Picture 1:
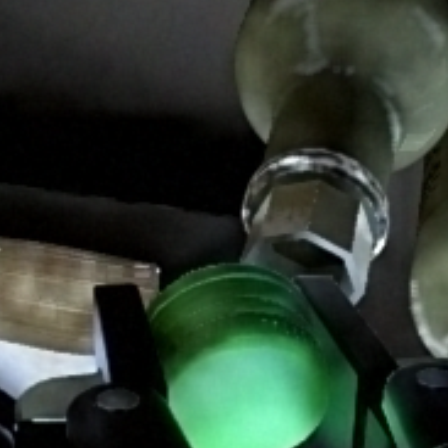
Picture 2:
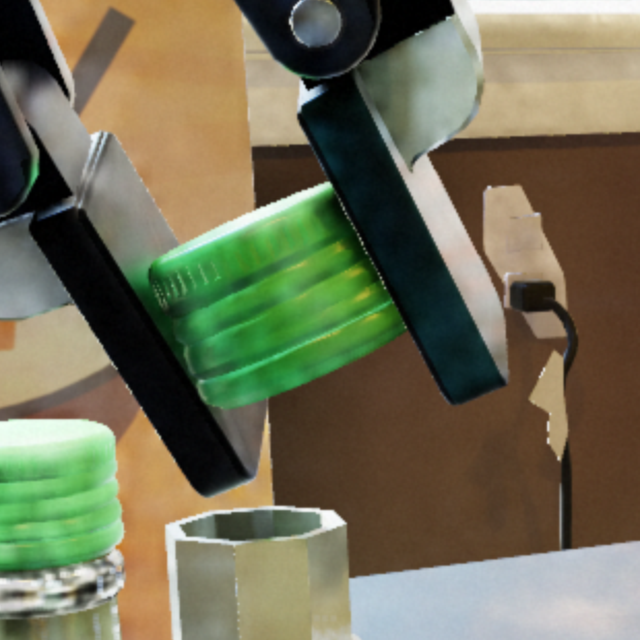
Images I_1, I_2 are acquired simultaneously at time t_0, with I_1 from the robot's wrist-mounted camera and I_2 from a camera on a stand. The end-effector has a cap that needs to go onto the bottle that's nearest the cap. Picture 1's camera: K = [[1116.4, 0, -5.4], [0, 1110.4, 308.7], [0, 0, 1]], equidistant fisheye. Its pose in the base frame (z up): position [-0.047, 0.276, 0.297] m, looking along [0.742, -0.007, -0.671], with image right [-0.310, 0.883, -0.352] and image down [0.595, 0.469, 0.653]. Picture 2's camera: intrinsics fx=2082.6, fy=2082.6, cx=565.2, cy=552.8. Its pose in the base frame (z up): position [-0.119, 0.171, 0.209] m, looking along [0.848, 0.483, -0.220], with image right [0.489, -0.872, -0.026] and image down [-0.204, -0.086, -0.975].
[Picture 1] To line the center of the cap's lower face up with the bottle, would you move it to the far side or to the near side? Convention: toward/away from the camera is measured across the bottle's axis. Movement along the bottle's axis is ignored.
Far side

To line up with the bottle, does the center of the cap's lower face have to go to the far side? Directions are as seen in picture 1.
Yes

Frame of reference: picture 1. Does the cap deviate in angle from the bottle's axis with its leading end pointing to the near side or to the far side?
Far side

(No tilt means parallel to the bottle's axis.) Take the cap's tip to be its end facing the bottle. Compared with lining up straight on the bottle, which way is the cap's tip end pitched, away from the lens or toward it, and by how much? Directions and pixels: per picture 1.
Away from the lens, 6°

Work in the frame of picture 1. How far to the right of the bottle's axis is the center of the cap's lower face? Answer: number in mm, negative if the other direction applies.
-10

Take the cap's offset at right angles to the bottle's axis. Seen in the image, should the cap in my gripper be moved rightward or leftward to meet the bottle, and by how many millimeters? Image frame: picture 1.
Rightward, 10 mm

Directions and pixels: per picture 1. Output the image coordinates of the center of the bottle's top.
(301, 281)

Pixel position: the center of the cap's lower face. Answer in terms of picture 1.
(223, 327)

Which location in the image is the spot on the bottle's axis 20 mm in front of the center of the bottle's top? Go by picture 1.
(279, 367)

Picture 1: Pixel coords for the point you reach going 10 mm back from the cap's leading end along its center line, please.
(234, 373)

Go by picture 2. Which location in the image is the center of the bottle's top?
(254, 524)

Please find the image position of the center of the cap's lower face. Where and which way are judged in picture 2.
(318, 365)

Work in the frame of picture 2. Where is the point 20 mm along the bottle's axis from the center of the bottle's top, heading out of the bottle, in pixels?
(244, 347)

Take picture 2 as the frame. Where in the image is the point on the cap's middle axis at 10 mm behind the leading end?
(279, 280)

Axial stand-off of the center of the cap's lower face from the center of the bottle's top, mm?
18 mm

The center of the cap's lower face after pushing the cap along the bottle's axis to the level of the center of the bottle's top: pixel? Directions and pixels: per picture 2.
(327, 532)

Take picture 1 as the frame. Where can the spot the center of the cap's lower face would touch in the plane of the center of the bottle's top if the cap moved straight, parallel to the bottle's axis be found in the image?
(247, 249)
